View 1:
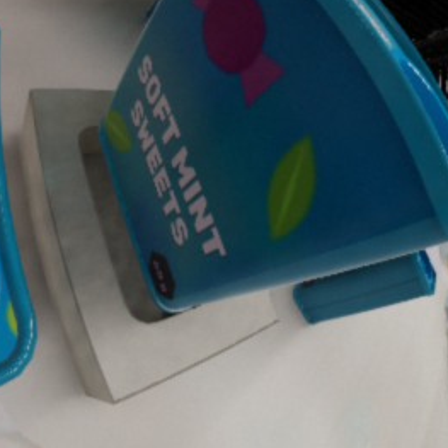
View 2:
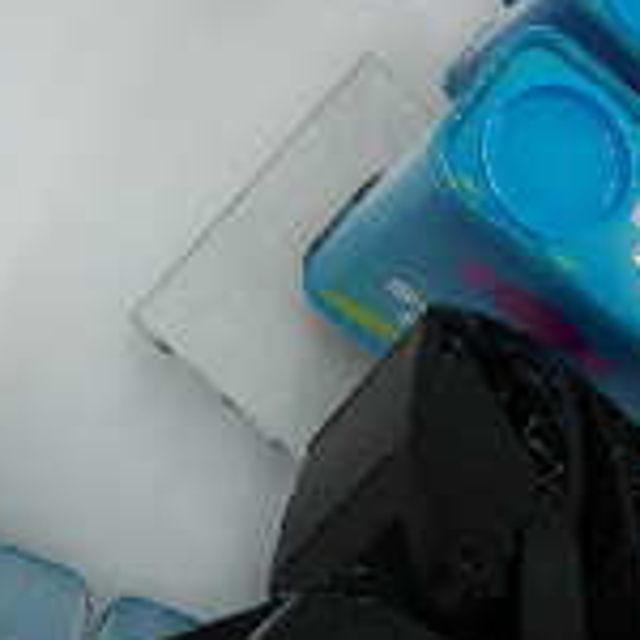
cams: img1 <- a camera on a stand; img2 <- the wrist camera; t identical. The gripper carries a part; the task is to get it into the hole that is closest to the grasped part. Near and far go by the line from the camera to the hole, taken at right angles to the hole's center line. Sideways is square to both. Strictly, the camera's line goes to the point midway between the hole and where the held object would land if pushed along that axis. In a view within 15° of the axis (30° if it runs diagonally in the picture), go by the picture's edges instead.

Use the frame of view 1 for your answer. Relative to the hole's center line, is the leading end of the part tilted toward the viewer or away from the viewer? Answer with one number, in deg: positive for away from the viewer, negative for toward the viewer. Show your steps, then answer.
If it were straight, the part would be seen about 40° from end-on
It's seen about 32° from end-on
Its rear end leans 40 - 32 = 8° toward the viewer, so its leading end points away from the viewer
=> 8
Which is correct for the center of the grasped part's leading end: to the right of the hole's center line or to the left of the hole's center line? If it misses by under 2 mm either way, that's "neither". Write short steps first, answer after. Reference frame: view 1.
Leading end at (162, 202), hole at (142, 210)
Gap along the axis ≈ 9.2 mm
Pushed straight in, it lands at (152, 212)
Its miss has a component of 8.3 px to the right
Scale that way ≈ 2.39 px/mm
Offset = 8.3 / 2.39 = 3.5 mm
=> Right
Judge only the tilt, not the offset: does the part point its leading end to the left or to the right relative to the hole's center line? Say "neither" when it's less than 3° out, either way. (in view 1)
neither
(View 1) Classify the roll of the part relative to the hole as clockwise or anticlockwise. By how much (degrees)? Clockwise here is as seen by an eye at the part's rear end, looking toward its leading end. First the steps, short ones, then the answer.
Across its leading end, its midline runs from (132, 115) to (199, 303)
Matched to the hole, that would run from (135, 115) to (196, 304)
So it's rolled about 2° anticlockwise
=> Anticlockwise, 2°
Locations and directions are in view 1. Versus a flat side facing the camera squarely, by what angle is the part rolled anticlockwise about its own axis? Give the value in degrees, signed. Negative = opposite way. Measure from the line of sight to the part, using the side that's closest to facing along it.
-30
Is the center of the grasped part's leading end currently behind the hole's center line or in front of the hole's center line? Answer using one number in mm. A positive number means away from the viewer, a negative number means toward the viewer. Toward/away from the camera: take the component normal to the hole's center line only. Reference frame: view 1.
3.0
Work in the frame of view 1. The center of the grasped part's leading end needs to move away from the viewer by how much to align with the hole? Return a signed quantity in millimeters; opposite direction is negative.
-3.0
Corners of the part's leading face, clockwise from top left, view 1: (93, 119), (167, 113), (234, 288), (159, 319)
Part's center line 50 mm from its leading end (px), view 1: (232, 133)
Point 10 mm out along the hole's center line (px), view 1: (152, 199)
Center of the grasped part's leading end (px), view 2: (467, 337)
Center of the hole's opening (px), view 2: (469, 328)
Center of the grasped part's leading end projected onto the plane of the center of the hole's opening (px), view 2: (455, 338)
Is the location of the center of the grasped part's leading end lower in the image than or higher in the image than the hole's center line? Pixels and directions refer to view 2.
Lower
